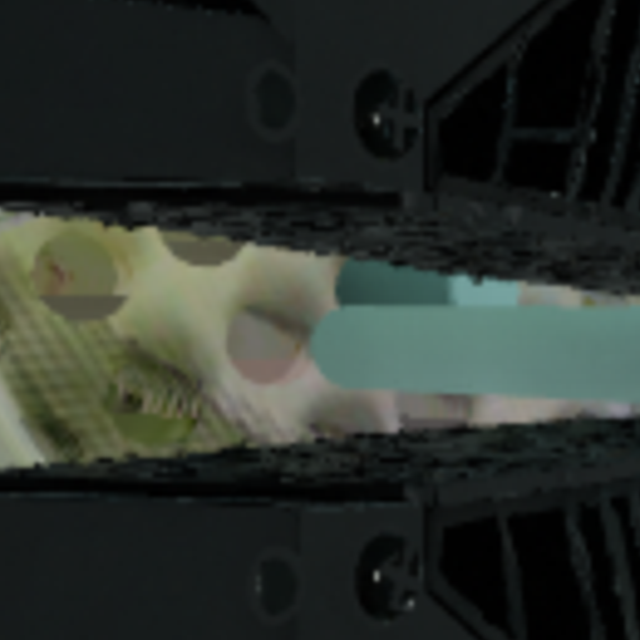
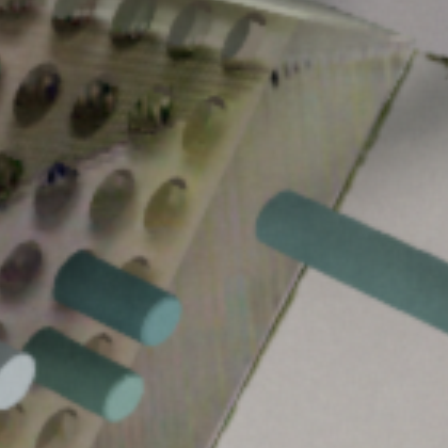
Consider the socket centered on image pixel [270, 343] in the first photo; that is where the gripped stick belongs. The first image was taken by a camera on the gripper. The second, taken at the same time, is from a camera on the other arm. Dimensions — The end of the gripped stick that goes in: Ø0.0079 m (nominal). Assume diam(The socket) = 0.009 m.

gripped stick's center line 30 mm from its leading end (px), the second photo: (435, 292)
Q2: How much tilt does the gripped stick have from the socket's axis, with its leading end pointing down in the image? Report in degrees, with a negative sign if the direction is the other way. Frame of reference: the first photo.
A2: 0
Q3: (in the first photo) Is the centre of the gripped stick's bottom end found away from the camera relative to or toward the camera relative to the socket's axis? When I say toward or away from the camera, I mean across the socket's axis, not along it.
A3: toward
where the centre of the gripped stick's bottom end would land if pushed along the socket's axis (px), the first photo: (195, 342)
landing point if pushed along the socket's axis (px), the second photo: (144, 157)
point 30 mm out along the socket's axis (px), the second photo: (261, 266)
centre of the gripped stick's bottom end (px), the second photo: (273, 215)
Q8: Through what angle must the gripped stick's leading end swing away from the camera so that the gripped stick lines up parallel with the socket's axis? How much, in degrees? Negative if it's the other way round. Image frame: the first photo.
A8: 1
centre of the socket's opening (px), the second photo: (111, 197)
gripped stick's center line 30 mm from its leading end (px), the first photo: (557, 353)
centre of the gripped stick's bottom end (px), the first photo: (349, 347)
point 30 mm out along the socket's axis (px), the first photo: (451, 349)
